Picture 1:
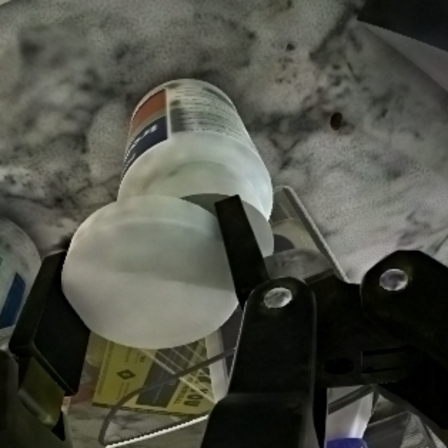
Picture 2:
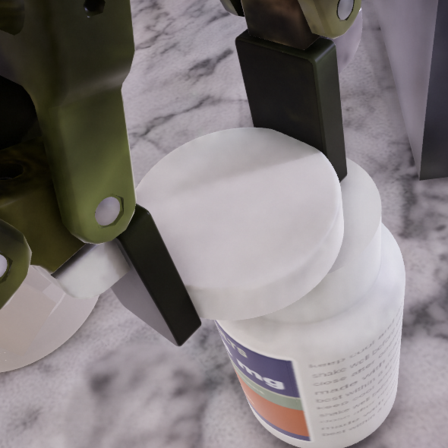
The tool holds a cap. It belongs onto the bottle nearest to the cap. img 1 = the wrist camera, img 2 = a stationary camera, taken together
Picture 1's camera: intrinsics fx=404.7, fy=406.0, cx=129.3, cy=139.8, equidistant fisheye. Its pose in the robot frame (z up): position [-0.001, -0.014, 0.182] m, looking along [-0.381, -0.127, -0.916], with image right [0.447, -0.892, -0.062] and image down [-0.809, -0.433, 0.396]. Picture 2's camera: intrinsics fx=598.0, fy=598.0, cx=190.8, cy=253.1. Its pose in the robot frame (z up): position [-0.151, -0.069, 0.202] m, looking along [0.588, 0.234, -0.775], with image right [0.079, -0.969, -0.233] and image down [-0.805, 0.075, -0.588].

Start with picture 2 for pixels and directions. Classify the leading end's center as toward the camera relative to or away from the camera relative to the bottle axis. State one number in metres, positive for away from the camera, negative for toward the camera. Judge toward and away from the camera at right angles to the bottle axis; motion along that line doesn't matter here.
-0.0059

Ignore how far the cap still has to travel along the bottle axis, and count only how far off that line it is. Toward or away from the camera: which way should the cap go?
Away from the camera

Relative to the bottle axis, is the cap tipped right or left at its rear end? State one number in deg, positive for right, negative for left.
-0.6

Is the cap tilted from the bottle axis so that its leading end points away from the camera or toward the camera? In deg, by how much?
0.7 degrees toward

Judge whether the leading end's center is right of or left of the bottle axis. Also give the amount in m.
0.0129 m left

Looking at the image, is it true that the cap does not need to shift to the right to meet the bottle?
No
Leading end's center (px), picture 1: [152, 267]
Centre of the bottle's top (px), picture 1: [203, 255]
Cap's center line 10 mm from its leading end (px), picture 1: [151, 292]
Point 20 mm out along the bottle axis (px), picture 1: [210, 308]
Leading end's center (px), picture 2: [238, 232]
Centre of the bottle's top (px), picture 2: [290, 209]
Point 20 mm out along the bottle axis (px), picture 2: [280, 147]
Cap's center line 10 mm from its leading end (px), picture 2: [229, 203]
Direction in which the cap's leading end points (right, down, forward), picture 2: [0.24, 0.60, 0.77]
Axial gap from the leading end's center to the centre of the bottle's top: 0.0030 m
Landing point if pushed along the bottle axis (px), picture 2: [240, 240]
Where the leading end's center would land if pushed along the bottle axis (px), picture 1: [152, 260]
